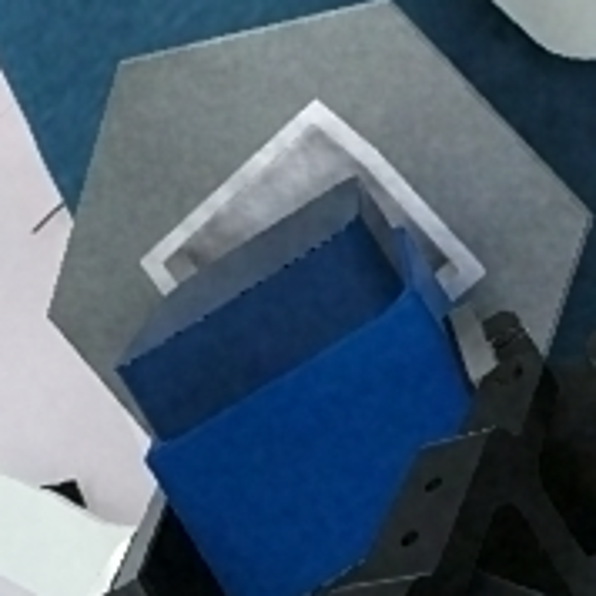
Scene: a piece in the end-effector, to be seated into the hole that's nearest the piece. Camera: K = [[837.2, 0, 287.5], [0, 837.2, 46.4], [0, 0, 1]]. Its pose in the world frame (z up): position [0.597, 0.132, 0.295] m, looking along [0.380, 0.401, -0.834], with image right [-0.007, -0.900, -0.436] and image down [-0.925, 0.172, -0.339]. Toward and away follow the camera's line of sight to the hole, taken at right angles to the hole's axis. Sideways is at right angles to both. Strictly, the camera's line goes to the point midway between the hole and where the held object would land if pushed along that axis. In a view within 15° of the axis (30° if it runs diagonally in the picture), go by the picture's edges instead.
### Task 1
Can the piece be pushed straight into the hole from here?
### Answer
Not yet. Tilt the piece's tail end 4.2° left and 2.8° farther from the camera, pivoting on its leading end. Turn it 10.2° counterclockwise, as seen from its tail end. Move the piece 9.5 mm left and 4.6 mm closer to the camera. Then push it straight in.
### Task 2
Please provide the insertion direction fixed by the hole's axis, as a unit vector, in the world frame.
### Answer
[0.40, 0.24, -0.89]
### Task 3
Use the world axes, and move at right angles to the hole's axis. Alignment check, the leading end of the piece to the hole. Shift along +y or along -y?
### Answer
+y
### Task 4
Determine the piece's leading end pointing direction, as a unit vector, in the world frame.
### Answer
[0.39, 0.32, -0.86]
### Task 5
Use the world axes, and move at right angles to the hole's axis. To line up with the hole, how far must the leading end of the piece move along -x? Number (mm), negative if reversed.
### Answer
-7.8
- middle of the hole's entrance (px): (304, 269)
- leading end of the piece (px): (320, 318)
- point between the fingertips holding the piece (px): (338, 433)
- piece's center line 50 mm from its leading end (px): (309, 398)
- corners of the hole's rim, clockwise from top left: (156, 267), (320, 116), (461, 271), (288, 420)
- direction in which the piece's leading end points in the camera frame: [0.08, -0.01, 1.00]
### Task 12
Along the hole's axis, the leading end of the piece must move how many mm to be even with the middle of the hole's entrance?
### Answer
Unclear from this far: probably 3 to 29 mm. A closer look would help.
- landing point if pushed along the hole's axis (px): (327, 298)
